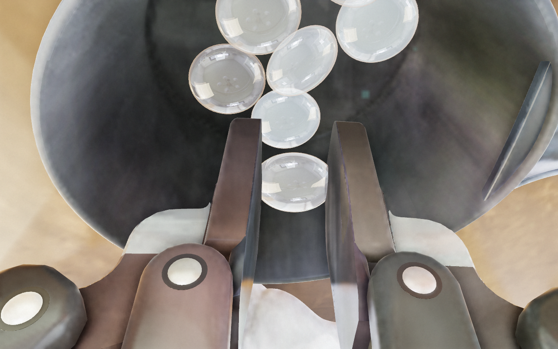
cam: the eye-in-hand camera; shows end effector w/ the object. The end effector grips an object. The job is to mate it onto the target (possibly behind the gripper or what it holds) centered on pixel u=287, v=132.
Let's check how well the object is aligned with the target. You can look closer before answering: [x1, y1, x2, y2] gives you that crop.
[210, 70, 370, 230]
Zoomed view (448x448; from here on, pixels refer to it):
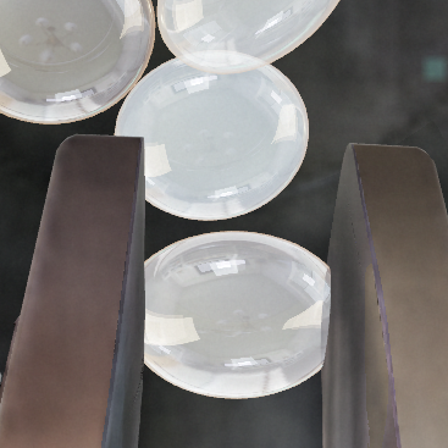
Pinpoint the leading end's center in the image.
(235, 283)
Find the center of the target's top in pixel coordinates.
(217, 174)
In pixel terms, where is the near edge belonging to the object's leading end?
(222, 218)
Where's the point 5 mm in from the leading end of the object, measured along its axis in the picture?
(234, 331)
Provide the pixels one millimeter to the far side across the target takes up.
8.0
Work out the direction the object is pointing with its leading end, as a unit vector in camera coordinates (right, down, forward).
[0.03, -0.81, 0.58]
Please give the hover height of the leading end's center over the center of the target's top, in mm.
14
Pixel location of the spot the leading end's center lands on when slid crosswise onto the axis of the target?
(234, 282)
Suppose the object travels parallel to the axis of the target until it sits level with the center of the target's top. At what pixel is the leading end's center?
(218, 175)
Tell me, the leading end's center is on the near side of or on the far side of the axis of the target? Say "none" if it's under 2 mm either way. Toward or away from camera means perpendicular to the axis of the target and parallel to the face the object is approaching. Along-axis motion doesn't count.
none
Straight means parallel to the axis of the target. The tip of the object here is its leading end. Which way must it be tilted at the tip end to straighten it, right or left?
left
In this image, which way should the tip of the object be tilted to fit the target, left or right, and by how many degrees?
Left, 8 degrees
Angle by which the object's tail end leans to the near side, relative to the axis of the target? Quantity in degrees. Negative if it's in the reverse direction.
-7
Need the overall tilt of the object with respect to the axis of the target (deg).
11
